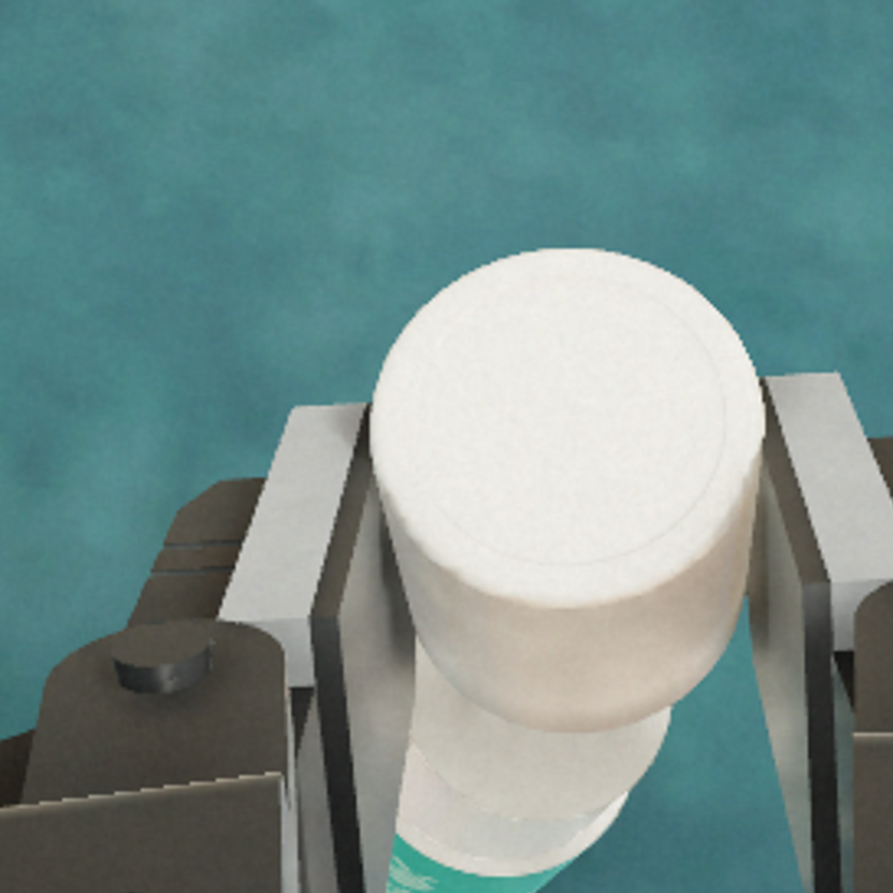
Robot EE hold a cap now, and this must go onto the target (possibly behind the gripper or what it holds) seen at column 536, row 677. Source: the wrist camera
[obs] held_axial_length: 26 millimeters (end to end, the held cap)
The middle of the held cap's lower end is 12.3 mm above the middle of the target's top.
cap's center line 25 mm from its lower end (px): [567, 422]
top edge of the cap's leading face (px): [576, 411]
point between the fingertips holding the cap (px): [577, 559]
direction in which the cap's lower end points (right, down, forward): [0.01, 0.51, 0.86]
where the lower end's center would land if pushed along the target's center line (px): [538, 617]
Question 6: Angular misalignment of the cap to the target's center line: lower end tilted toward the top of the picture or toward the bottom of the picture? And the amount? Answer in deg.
down, 2 deg
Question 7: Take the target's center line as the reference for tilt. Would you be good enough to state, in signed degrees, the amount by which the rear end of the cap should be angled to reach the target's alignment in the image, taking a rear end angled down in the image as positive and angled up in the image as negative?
+2°
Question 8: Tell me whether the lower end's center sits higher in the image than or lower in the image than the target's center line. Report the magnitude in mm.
higher, 4.8 mm
